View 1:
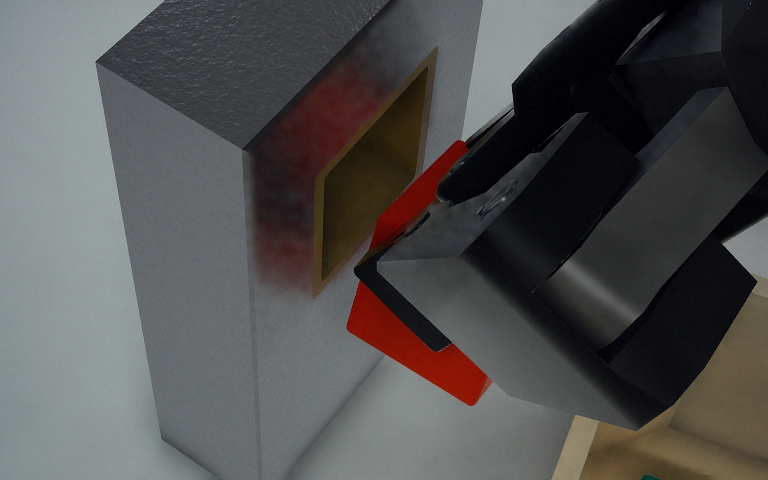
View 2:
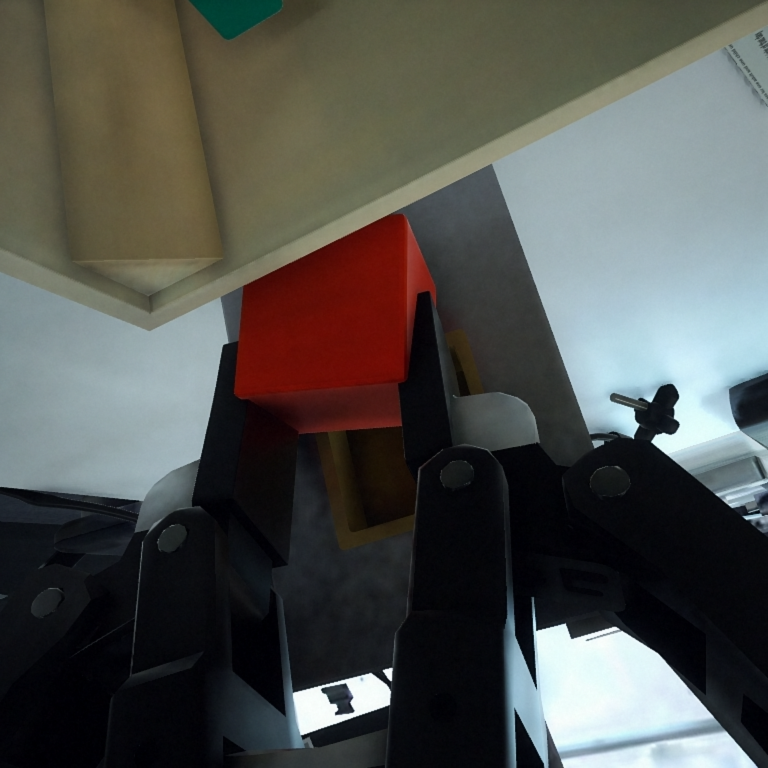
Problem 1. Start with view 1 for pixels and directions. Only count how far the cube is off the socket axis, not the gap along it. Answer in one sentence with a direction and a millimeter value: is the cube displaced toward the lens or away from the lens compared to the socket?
It is displaced 15.3 mm away from the lens.

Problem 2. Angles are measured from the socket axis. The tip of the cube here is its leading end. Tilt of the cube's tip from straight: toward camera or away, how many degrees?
Toward, 2°

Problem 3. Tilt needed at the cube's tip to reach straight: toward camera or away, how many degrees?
Away, 2°

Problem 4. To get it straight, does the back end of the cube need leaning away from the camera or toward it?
Toward the camera

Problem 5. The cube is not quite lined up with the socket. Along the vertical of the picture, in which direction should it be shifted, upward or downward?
Upward

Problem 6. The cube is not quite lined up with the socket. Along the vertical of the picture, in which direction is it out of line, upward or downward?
Downward

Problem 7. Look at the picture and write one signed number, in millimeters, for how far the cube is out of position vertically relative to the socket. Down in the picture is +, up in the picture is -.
+6.5 mm
